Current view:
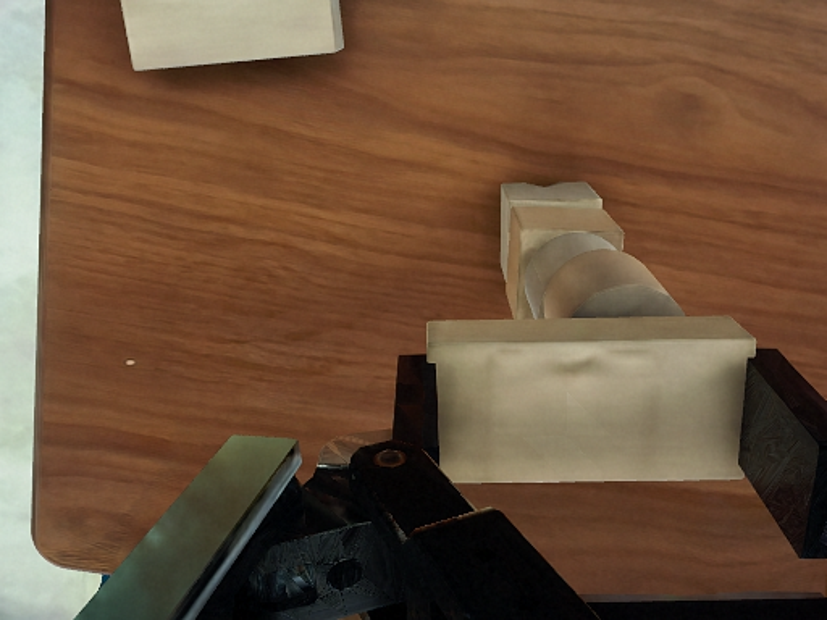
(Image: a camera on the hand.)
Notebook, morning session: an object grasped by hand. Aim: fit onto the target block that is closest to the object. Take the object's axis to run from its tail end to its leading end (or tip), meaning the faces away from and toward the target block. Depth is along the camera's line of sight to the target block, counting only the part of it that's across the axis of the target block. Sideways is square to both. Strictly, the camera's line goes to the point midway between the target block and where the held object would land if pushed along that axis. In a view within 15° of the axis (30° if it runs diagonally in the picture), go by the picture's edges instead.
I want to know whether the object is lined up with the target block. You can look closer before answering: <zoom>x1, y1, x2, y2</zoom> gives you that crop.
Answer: <zoom>300, 110, 810, 620</zoom>
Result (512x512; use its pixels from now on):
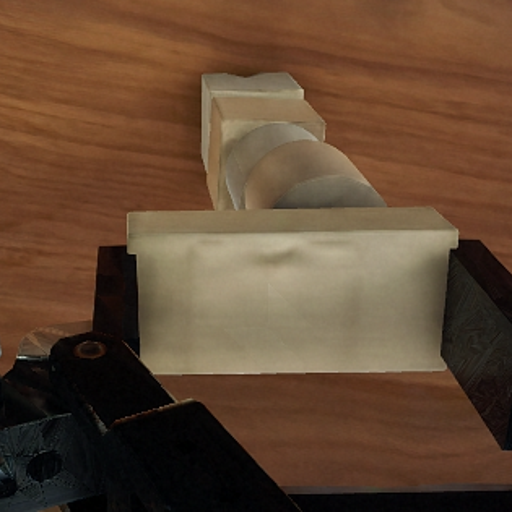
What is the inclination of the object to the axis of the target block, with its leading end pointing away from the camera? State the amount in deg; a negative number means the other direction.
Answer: 3
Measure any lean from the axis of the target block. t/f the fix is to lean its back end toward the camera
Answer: false
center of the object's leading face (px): (277, 275)
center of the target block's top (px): (327, 239)
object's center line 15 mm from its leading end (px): (290, 304)
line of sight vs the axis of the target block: 25°
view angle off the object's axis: 23°
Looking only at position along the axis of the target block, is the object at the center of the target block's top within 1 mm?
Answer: no
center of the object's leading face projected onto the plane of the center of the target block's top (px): (266, 249)
